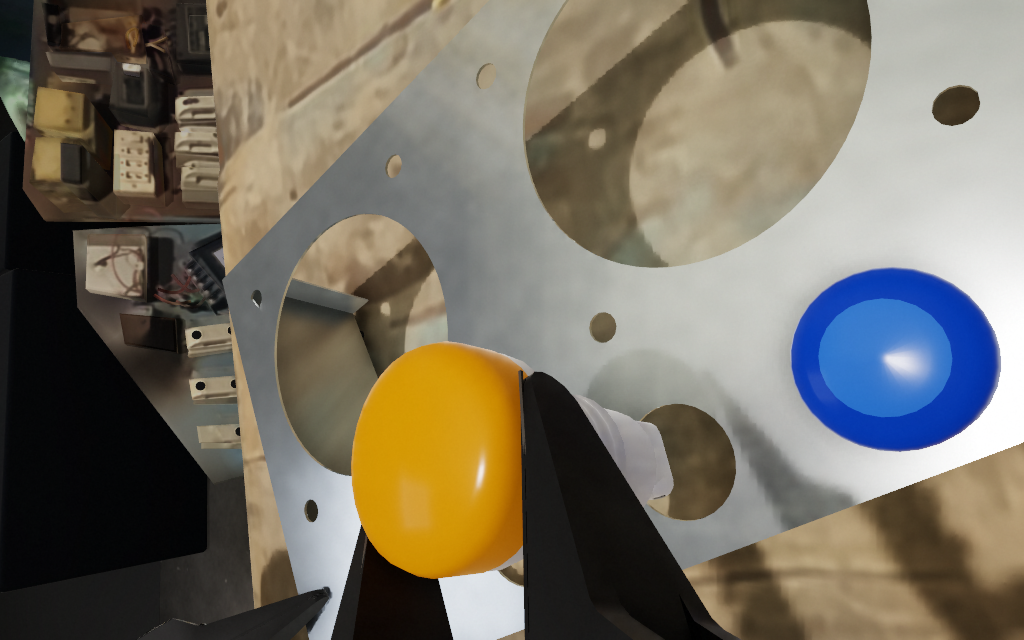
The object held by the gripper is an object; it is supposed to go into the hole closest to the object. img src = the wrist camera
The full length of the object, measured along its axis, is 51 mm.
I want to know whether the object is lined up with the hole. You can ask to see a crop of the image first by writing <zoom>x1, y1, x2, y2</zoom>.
<zoom>420, 240, 820, 640</zoom>
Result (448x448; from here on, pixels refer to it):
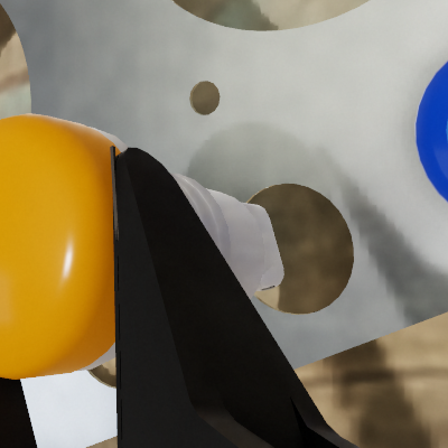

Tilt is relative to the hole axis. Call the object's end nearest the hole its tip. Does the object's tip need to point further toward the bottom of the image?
No

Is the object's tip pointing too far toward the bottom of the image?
Yes

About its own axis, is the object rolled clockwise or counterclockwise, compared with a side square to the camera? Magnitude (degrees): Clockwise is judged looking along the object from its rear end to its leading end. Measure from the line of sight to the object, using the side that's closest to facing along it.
19 deg counterclockwise

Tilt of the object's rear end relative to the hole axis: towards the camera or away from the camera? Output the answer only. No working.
Away

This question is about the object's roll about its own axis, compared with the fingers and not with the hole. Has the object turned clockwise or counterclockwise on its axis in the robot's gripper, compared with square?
Clockwise

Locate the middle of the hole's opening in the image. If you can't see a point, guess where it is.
(289, 248)

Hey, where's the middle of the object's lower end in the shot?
(241, 256)

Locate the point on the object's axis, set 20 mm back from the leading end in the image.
(161, 250)

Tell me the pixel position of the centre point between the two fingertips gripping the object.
(36, 219)

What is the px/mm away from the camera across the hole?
5.6

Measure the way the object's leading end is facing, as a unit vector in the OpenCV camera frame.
[0.65, 0.19, 0.74]

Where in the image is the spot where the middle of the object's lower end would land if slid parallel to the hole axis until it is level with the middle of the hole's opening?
(288, 245)

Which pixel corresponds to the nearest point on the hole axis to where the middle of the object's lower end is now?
(242, 258)

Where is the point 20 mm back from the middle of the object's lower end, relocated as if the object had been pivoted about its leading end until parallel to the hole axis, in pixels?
(169, 271)
